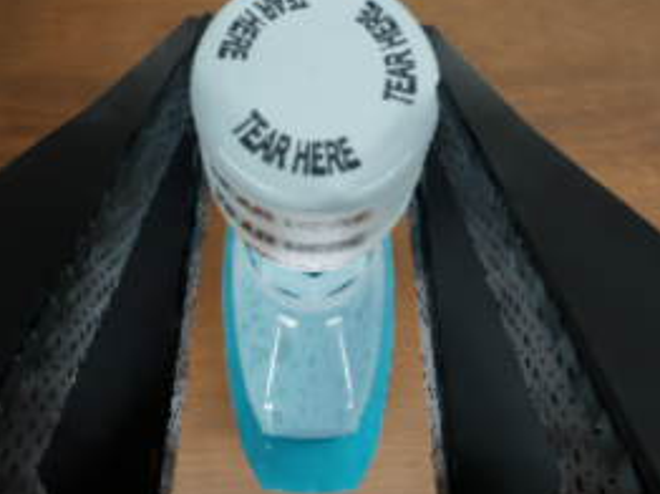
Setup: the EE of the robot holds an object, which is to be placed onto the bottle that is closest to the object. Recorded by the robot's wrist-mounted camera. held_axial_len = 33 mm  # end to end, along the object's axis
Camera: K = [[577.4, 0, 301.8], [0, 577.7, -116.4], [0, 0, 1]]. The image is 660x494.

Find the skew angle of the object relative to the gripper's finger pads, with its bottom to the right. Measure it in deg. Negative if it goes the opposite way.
-1
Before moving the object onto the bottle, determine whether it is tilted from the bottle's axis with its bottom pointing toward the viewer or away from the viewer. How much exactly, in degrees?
away, 3°
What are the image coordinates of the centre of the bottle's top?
(310, 203)
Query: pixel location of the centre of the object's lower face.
(311, 158)
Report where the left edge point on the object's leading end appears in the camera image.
(215, 152)
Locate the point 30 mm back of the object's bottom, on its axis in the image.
(314, 77)
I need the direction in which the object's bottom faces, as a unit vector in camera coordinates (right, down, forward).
[0.00, 0.68, 0.73]
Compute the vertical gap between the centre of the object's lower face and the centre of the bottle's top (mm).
20.9 mm
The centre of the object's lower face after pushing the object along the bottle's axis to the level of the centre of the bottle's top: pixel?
(309, 201)
